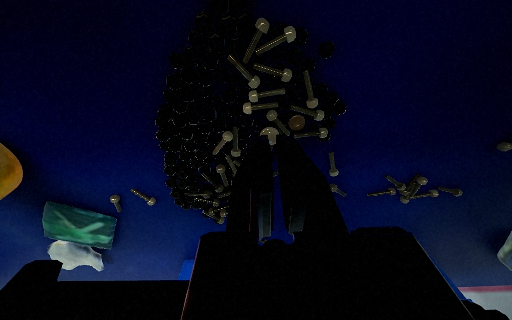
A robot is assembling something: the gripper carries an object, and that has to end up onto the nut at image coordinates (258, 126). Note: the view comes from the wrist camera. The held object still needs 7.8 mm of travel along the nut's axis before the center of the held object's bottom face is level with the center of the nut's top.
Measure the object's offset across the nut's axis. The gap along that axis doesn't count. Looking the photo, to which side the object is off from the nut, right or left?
Right
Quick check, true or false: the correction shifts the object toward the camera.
True
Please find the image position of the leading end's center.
[269, 135]
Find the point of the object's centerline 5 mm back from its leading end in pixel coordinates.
[269, 139]
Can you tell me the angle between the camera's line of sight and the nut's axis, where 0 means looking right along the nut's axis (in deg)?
24
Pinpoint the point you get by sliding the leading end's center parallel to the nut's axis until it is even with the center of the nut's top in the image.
[268, 130]
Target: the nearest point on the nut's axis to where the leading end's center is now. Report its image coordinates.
[258, 131]
